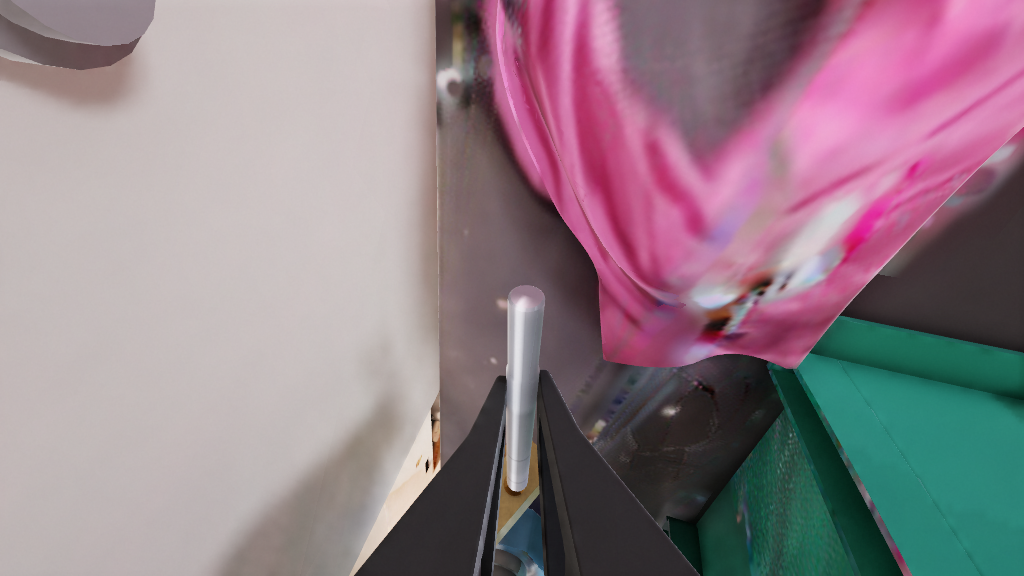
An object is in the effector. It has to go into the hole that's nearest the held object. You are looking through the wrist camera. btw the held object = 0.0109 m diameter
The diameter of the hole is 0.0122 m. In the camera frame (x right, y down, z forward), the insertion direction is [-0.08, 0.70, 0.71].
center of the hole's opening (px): (514, 483)
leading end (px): (517, 480)
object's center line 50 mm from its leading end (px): (519, 439)
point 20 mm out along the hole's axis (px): (517, 471)
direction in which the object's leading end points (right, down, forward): [-0.01, 0.71, 0.70]
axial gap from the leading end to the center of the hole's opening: 15.6 mm
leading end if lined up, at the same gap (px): (516, 474)
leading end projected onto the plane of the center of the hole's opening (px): (514, 489)

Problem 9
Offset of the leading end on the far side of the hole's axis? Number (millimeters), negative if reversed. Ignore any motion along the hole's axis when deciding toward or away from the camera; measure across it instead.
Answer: -2.8

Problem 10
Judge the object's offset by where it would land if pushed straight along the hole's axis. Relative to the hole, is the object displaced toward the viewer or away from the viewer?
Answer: Toward the viewer
